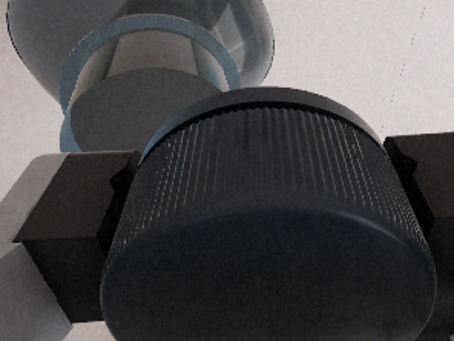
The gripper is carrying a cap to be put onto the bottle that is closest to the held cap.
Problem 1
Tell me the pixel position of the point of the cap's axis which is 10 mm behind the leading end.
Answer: (267, 250)

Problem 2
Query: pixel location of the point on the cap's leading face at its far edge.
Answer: (269, 269)

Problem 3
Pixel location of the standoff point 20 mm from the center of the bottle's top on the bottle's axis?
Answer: (157, 233)

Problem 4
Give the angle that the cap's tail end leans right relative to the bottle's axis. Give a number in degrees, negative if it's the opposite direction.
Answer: -12

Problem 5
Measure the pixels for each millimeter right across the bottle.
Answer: 5.5

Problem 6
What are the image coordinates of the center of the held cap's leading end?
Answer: (264, 193)

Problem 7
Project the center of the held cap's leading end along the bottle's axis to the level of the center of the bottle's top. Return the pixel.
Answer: (242, 127)

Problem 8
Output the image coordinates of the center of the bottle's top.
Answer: (156, 144)

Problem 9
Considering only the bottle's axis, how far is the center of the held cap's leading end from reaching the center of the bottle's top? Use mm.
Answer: 17.5 mm

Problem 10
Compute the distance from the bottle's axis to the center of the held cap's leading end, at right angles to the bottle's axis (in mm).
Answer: 16.5
